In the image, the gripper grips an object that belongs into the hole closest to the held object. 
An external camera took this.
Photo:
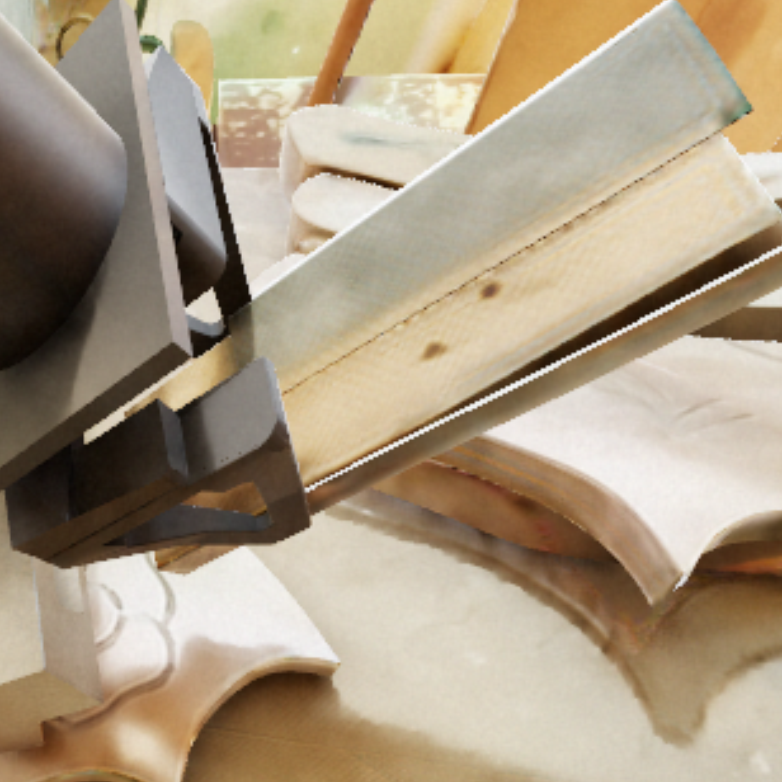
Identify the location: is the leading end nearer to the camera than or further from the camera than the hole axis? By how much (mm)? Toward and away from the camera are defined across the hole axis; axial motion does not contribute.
Hard to tell from this view: somewhere between 3 mm nearer and 8 mm further. A closer look or another angle would help.
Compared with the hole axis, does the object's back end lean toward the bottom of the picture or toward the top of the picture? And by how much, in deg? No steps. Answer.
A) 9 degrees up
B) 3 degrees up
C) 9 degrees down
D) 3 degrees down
A
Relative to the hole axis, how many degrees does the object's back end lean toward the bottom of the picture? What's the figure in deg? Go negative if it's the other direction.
-9
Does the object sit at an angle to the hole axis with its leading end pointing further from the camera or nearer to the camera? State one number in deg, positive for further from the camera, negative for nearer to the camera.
12
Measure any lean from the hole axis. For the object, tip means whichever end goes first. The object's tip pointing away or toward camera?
away
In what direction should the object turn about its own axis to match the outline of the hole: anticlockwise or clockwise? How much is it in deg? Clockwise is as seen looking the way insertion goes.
clockwise, 1 degree
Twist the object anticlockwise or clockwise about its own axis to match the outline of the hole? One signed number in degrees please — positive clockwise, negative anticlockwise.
1
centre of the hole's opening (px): [60, 530]
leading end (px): [153, 492]
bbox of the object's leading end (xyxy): [123, 415, 184, 574]
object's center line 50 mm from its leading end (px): [285, 411]
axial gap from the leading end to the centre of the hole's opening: 36 mm
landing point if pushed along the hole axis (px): [60, 529]
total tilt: 15 degrees
